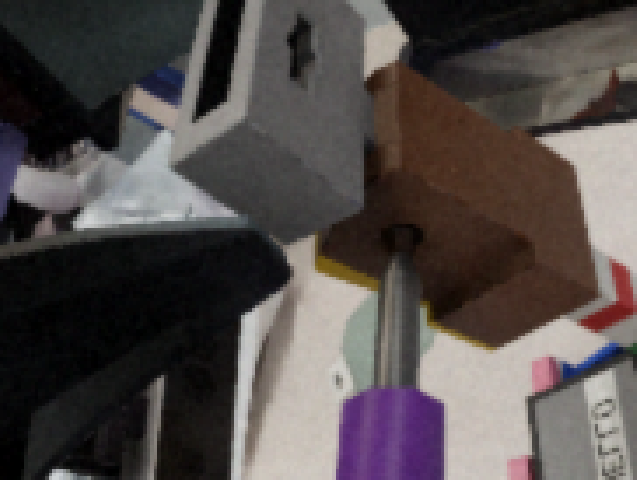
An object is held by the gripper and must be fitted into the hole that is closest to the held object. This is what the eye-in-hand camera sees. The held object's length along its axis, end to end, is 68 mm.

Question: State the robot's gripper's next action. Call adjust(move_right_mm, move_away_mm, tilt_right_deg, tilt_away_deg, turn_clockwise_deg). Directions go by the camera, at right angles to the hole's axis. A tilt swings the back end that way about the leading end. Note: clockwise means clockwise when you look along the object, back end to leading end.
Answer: adjust(0.2, -3.5, 4, 7, 0)
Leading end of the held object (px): (401, 257)
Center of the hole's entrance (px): (402, 240)
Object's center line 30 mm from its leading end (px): (394, 412)
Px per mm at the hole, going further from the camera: 3.5
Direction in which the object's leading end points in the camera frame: [-0.01, -0.78, 0.63]
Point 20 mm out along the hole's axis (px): (407, 346)
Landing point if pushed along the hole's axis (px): (401, 252)
